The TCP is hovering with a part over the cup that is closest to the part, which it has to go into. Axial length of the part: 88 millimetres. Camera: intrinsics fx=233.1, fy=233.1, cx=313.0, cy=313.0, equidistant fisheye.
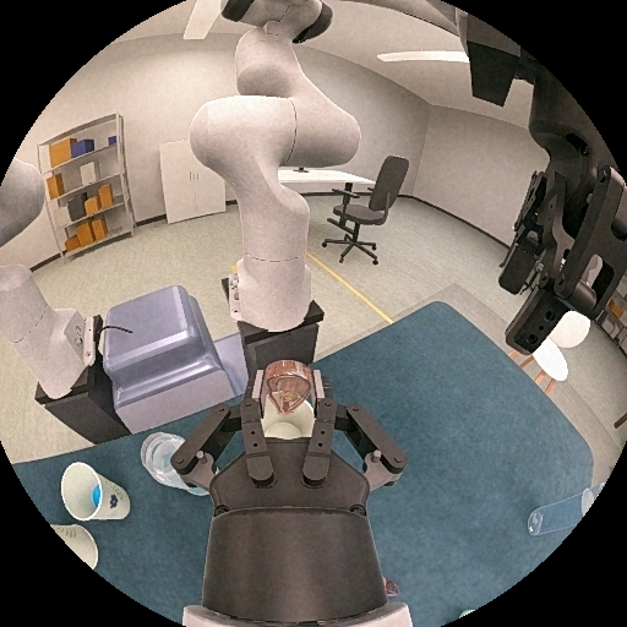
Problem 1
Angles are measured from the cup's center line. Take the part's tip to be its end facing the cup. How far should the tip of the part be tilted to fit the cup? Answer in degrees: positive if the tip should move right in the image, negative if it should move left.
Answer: +3°
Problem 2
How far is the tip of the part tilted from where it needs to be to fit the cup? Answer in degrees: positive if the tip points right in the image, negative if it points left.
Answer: -3°
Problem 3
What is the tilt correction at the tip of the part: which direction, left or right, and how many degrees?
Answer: Right, 3°
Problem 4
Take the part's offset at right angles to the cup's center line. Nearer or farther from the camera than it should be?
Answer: farther
